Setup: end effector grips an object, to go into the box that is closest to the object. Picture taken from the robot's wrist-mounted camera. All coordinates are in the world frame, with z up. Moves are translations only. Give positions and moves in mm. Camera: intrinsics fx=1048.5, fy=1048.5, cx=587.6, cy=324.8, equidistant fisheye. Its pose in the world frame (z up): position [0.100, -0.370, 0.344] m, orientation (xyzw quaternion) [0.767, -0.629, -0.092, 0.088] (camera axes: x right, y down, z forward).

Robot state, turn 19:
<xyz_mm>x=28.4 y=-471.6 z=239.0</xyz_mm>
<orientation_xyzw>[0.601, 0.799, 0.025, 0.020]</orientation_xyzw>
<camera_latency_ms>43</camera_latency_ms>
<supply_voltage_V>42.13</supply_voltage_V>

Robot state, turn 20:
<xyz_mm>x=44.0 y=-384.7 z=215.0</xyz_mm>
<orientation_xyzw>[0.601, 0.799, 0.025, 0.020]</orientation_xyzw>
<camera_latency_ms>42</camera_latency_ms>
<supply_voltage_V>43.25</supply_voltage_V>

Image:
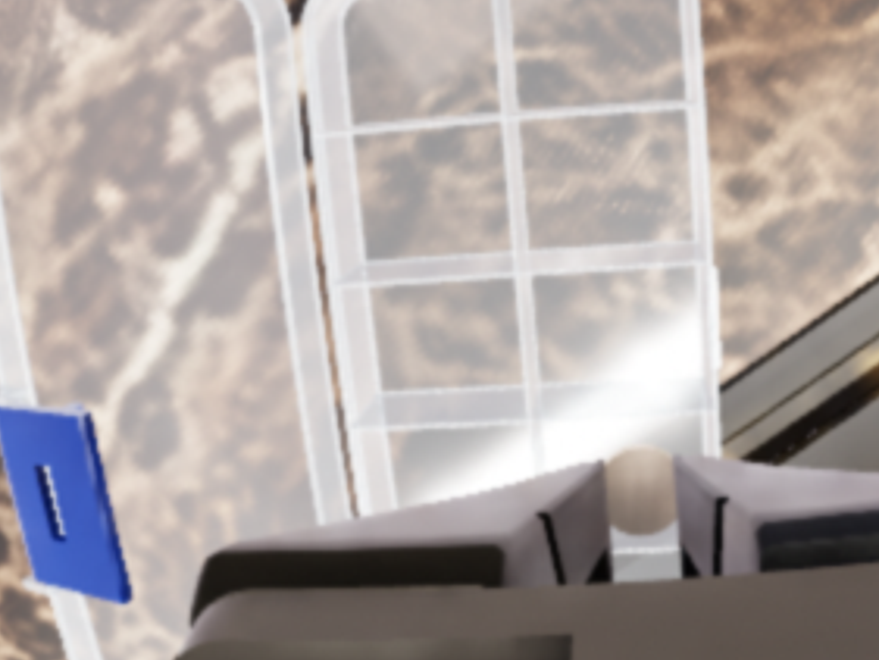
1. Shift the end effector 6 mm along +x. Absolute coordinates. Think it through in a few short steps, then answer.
Now at x=44.0 y=-384.7 z=215.0
Move by x=6.0 y=0.0 z=0.0
x: 44.0 + 6.0 = 50.0
y: -384.7 + 0.0 = -384.7
z: 215.0 + 0.0 = 215.0
Final answer: x=50.0 y=-384.7 z=215.0
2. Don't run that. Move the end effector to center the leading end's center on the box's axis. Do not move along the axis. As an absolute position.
x=53.3 y=-379.6 z=215.0
